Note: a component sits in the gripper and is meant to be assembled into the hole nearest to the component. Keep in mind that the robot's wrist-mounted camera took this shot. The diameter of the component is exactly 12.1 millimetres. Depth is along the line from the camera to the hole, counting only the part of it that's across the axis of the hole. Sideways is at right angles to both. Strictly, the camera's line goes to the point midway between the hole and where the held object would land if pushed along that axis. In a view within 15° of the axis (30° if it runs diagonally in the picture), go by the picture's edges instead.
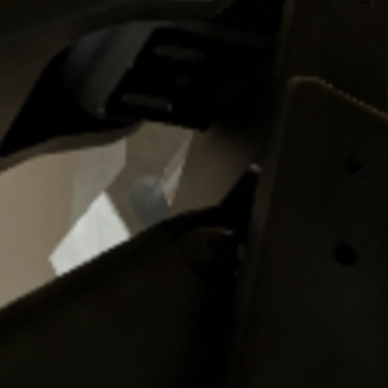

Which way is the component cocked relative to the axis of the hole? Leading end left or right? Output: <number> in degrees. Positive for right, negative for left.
+3

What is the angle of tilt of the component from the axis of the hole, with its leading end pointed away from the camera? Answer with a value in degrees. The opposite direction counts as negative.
+2
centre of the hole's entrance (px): (161, 205)
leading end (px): (190, 193)
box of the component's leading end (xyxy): [159, 165, 221, 221]
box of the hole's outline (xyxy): [129, 176, 191, 235]
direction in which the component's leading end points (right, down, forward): [-0.54, 0.67, 0.51]

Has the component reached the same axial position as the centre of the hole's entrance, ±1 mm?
no
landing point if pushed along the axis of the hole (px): (170, 215)
